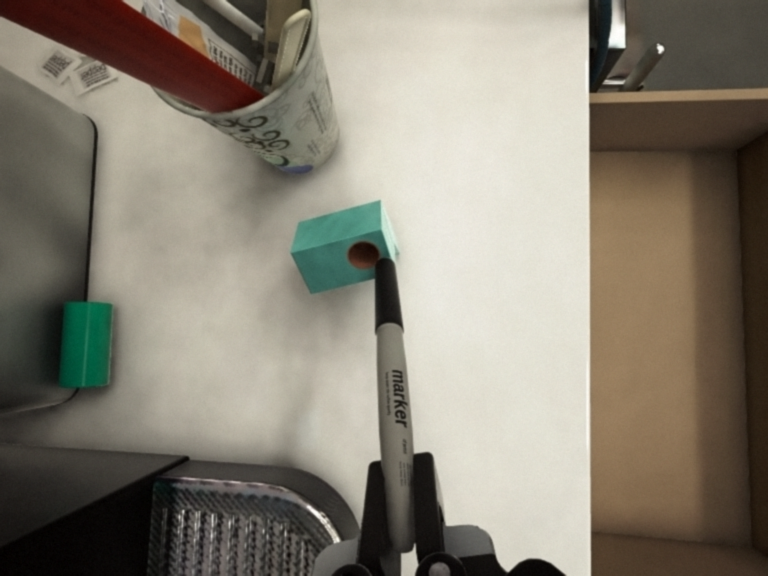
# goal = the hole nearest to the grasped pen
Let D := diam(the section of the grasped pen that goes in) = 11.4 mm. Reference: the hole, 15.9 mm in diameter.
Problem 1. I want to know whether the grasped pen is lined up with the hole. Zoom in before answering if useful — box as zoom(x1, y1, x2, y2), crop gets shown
zoom(320, 200, 450, 330)
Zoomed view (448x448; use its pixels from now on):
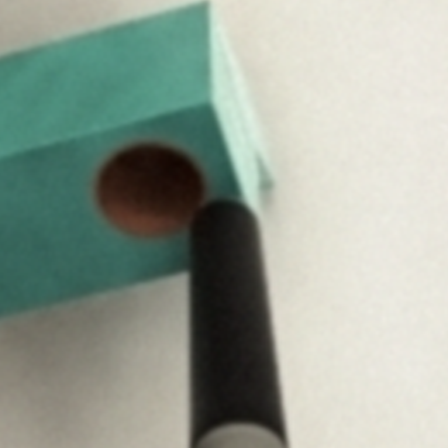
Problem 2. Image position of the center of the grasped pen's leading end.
(224, 219)
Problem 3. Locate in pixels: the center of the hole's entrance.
(150, 190)
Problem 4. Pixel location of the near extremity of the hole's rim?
(149, 145)
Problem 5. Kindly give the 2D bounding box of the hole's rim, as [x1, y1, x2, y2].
[98, 145, 203, 234]
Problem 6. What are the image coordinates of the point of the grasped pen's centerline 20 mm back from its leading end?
(229, 300)
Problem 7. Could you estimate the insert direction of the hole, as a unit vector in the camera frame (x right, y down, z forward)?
[-0.02, -0.61, 0.80]
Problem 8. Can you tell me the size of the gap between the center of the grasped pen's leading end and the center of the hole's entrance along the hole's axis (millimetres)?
1
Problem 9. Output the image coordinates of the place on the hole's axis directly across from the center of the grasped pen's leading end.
(150, 196)
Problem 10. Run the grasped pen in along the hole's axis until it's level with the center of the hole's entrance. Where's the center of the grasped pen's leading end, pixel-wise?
(223, 213)
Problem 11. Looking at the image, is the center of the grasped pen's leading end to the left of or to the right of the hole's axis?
right
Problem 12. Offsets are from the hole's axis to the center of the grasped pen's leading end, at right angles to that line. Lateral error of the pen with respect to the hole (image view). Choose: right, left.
Right
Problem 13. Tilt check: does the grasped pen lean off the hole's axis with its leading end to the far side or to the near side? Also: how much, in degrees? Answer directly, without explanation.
1° to the near side
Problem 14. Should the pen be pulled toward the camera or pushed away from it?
pulled
